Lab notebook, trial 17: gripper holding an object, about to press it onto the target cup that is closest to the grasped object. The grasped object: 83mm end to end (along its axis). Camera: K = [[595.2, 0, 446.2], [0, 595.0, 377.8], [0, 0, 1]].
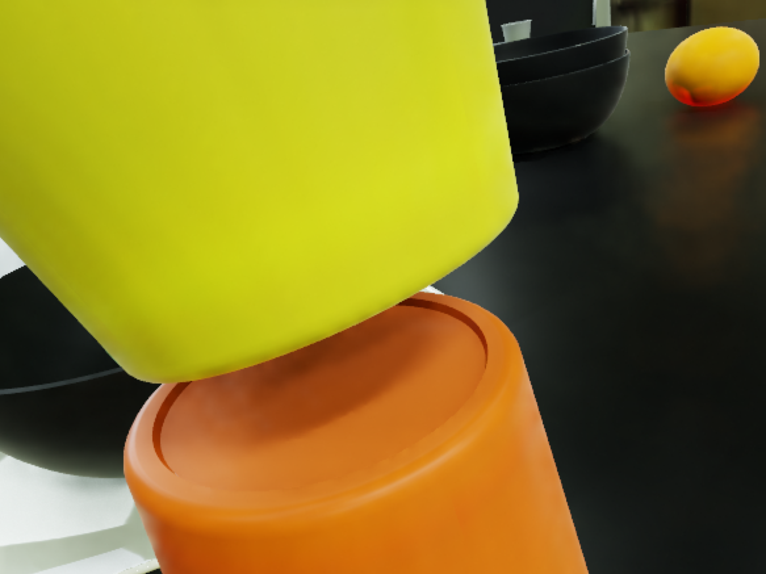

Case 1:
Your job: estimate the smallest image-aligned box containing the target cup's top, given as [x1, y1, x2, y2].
[118, 287, 518, 516]

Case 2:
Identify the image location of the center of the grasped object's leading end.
(329, 279)

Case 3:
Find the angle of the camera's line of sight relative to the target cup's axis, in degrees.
61°

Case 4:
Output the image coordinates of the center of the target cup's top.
(322, 372)

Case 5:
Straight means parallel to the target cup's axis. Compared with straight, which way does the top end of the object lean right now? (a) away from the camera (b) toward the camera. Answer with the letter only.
a

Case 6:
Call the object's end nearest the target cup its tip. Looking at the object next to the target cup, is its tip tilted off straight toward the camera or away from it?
Its tip is tilted off toward the camera.

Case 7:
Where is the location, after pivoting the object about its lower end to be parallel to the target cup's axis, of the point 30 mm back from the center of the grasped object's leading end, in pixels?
(253, 28)

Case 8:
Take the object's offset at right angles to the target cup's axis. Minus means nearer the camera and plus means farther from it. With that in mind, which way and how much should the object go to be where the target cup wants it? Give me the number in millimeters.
-4.4 mm

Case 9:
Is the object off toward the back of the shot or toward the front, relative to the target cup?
Toward the back

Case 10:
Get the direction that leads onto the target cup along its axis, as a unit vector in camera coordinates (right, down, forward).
[0.17, 0.83, 0.53]

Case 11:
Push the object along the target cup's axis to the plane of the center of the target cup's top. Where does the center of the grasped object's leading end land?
(350, 349)

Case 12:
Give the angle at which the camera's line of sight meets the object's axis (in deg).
79°

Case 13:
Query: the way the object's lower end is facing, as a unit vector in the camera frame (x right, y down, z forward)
[0.36, 0.84, 0.41]

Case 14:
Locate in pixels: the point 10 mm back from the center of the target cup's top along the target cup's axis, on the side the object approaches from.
(300, 308)

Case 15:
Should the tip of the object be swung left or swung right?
It should be swung left.

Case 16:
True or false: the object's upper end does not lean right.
true

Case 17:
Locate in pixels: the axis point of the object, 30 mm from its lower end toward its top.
(215, 44)

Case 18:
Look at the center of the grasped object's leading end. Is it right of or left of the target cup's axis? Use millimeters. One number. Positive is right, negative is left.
4.7

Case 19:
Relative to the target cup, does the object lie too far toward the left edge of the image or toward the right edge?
It lies too far toward the right edge.

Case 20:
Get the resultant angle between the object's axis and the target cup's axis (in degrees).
13°
